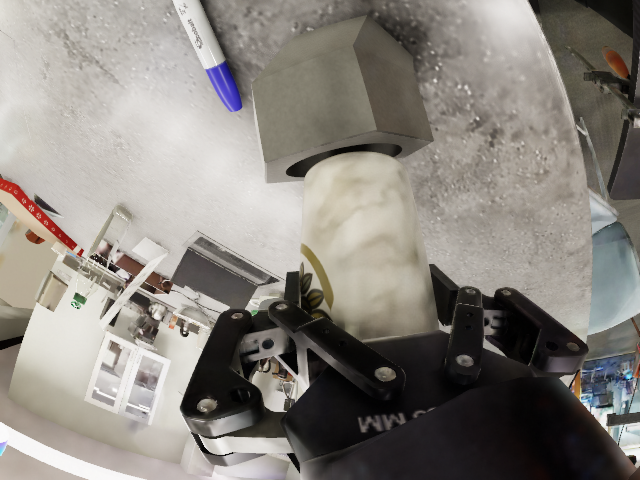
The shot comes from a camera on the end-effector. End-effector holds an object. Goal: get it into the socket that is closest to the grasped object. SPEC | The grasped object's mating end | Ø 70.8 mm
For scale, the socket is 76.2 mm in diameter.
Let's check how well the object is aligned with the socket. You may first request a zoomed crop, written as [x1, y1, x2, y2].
[200, 80, 480, 360]
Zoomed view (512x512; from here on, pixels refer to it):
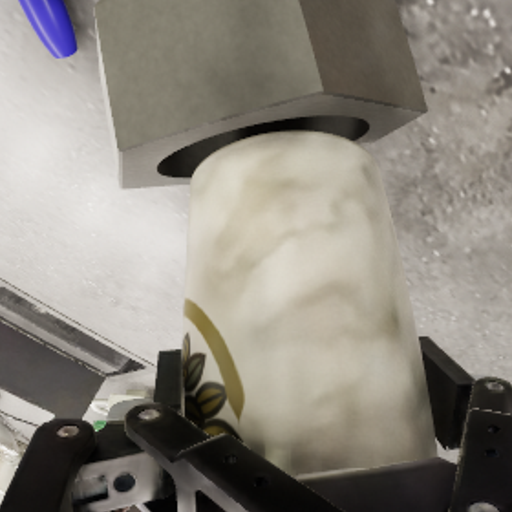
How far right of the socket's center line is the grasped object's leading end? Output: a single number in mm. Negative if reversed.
5
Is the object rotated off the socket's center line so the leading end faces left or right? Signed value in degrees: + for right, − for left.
6
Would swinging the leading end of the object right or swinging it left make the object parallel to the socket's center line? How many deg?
left, 6 degrees
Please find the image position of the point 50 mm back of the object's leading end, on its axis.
(297, 317)
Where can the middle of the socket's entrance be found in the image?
(263, 150)
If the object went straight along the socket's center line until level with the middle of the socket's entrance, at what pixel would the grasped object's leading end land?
(277, 147)
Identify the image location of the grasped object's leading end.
(284, 176)
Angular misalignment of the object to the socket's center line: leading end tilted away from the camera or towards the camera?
away
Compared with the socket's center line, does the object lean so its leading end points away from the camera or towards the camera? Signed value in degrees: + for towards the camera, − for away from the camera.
-19
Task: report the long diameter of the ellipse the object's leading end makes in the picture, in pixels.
183 px
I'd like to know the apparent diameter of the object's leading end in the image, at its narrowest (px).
85 px
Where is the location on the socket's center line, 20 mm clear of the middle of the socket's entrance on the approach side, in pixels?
(275, 205)
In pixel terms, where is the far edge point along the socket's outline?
(268, 167)
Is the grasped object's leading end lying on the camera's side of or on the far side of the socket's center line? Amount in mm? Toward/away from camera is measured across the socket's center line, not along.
Hard to tell from this view: probably between 11 mm to the camera's side and 3 mm to the far side. A closer look or another angle would help.
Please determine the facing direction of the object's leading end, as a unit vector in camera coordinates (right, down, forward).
[-0.05, -0.96, 0.26]
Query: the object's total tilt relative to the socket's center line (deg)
19 degrees
